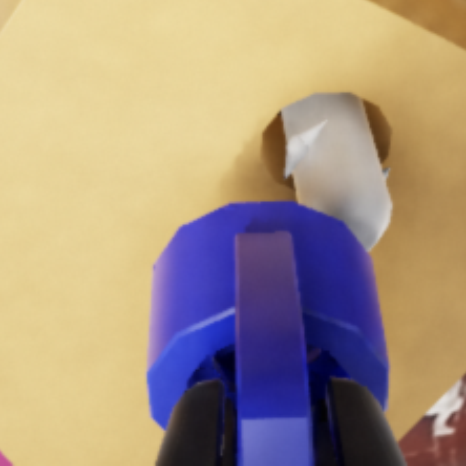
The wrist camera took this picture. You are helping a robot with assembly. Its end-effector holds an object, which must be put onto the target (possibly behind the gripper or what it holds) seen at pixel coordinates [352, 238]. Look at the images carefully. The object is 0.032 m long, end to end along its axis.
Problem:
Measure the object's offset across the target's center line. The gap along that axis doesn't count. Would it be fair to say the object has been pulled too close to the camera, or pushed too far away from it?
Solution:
pushed
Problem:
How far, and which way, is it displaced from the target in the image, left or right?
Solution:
9.4 mm left
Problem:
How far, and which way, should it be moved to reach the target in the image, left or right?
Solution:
9.4 mm right
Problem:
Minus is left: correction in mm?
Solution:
9.4 mm
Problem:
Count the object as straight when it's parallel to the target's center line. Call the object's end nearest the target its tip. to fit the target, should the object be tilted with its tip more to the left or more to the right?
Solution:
left
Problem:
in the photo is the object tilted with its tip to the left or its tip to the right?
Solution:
right
